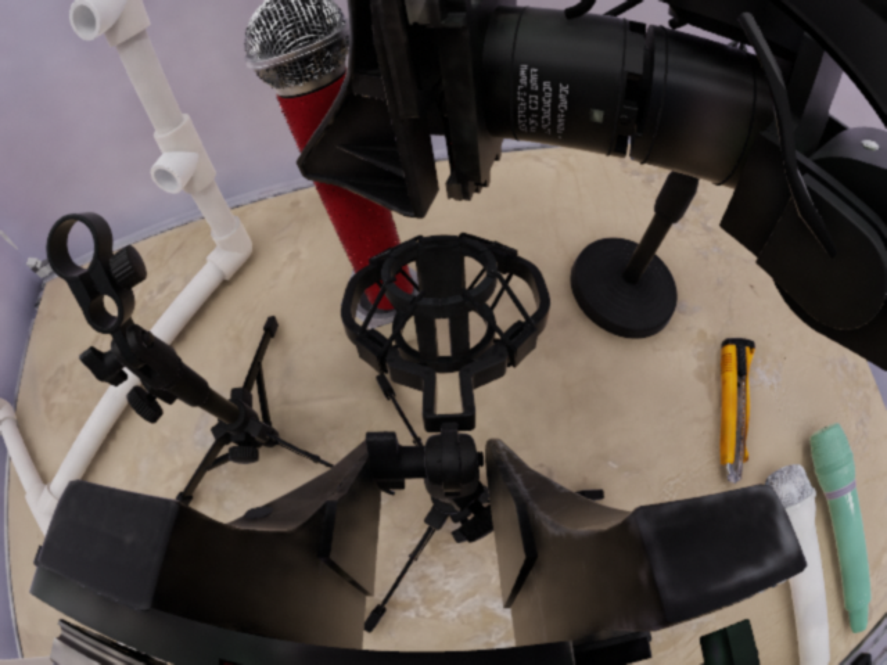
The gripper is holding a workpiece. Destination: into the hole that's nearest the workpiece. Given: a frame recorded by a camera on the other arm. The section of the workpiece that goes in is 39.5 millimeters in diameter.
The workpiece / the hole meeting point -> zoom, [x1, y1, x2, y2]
[260, 190, 450, 380]
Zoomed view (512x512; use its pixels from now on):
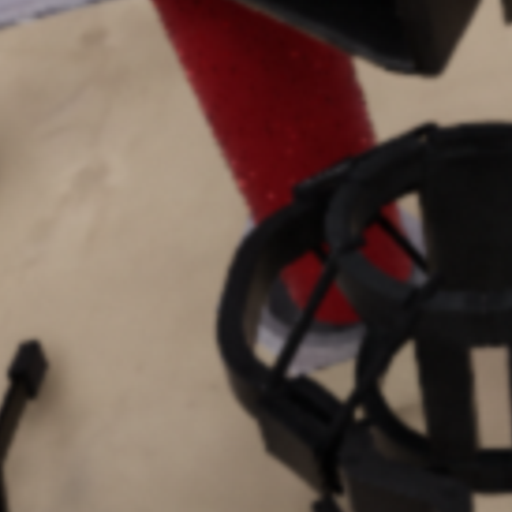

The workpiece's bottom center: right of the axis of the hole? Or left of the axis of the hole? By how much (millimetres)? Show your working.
Bottom at [350, 272], hole at [329, 271]
Gap along the axis ≈ 3.3 mm
Pushed straight in, it lands at [351, 278]
Its miss has a component of 20.0 px right
Scale that way ≈ 3.31 px/mm
Offset = 20.0 / 3.31 = 6.0 mm
Answer: Right, 6.0 mm

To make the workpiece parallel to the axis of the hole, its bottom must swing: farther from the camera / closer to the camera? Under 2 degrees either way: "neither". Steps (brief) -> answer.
If it were straight, the workpiece would be seen about 35° from end-on
It's seen about 39° from end-on
Its upper end leans 39 - 35 = 4° farther from the camera, so its bottom points closer to the camera
Answer: Farther

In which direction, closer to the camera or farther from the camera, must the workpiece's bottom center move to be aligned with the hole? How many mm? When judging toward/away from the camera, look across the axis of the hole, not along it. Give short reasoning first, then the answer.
Bottom at [350, 272], hole at [329, 271]
Gap along the axis ≈ 3.3 mm
Pushed straight in, it lands at [351, 278]
Its miss has a component of 12.5 px closer to the camera
Scale that way ≈ 2.73 px/mm
Offset = 12.5 / 2.73 = 4.6 mm
Answer: Farther, 4.6 mm
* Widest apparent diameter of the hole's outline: 146 px
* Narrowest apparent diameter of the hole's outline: 120 px
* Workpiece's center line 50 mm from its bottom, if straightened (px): [325, 166]
